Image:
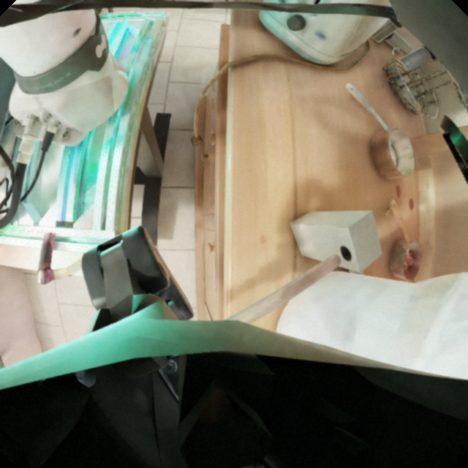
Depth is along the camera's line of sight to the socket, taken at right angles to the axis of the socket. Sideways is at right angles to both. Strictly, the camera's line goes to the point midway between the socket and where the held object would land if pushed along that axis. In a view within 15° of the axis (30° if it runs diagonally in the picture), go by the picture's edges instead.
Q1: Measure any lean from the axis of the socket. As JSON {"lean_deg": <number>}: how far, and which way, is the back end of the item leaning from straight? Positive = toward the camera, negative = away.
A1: {"lean_deg": 4}
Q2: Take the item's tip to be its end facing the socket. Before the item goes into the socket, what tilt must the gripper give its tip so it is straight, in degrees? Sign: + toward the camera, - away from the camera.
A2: +4°
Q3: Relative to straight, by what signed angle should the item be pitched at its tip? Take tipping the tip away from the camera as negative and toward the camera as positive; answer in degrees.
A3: +4°
